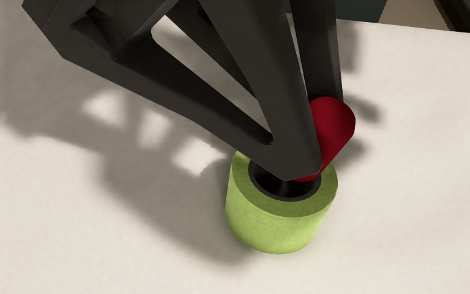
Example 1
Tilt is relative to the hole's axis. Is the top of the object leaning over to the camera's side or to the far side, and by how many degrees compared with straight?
To the camera's side, 6 degrees.
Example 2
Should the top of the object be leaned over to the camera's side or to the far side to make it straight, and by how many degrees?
To the far side, 6 degrees.
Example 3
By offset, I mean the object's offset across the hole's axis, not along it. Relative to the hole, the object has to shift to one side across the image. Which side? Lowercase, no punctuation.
left
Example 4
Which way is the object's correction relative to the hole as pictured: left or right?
Left
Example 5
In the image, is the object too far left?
No
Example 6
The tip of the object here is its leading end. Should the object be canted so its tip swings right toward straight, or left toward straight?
Right
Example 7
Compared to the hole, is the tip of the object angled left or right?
Left.
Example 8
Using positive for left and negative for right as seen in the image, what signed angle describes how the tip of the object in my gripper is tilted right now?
12°
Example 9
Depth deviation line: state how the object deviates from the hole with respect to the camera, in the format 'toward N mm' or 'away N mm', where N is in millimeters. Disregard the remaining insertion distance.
away 2.1 mm
